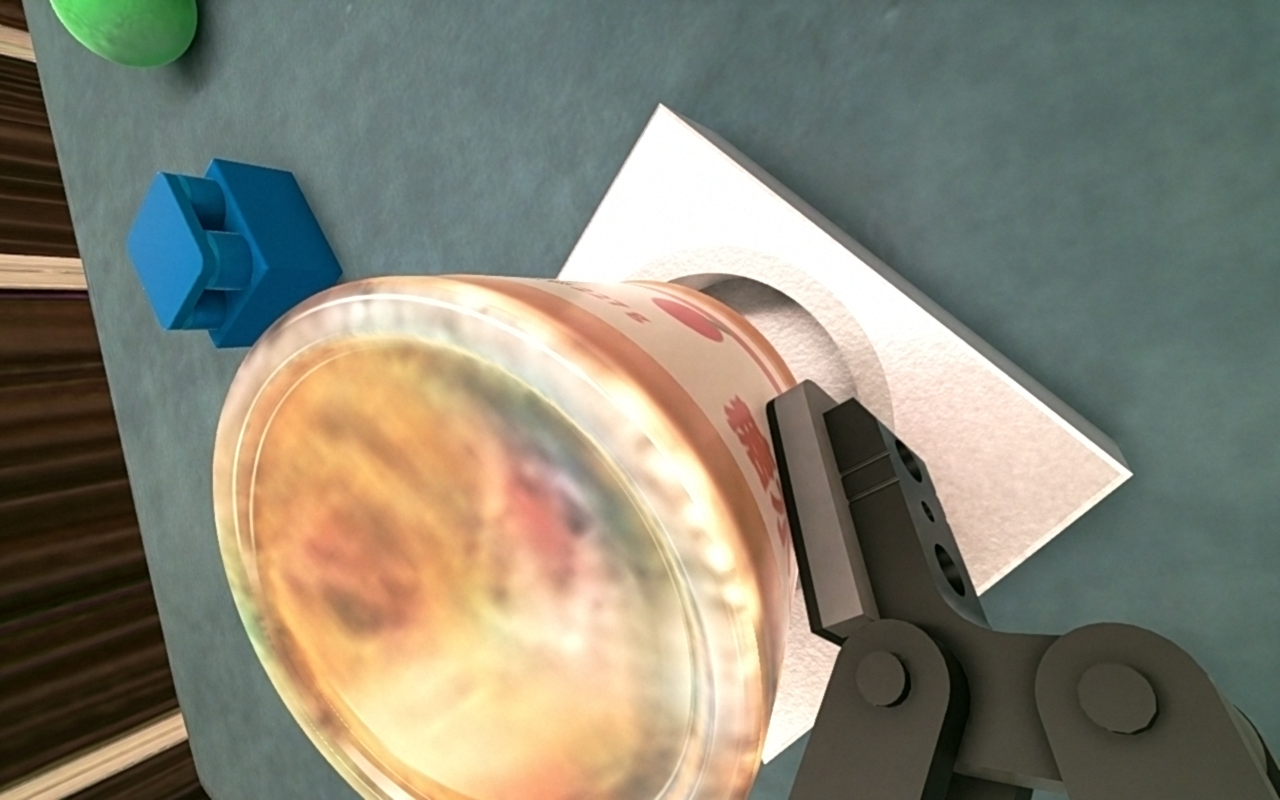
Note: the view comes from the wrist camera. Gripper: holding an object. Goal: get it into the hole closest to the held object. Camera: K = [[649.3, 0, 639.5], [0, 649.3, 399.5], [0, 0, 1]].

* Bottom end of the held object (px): (648, 448)
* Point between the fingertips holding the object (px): (624, 506)
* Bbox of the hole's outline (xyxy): [584, 273, 863, 573]
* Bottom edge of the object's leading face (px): (715, 595)
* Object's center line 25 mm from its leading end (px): (593, 491)
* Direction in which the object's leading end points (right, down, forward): [0.42, -0.26, 0.87]
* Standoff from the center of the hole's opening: 40.8 mm
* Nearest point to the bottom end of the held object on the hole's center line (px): (628, 455)
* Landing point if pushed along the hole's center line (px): (724, 420)

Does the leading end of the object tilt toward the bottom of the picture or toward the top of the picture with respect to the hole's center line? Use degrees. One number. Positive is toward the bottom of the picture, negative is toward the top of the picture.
-10

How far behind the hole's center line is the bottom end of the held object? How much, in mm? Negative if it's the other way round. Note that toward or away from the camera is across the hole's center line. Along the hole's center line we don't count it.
-5.7

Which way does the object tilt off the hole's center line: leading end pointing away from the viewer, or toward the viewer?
Away
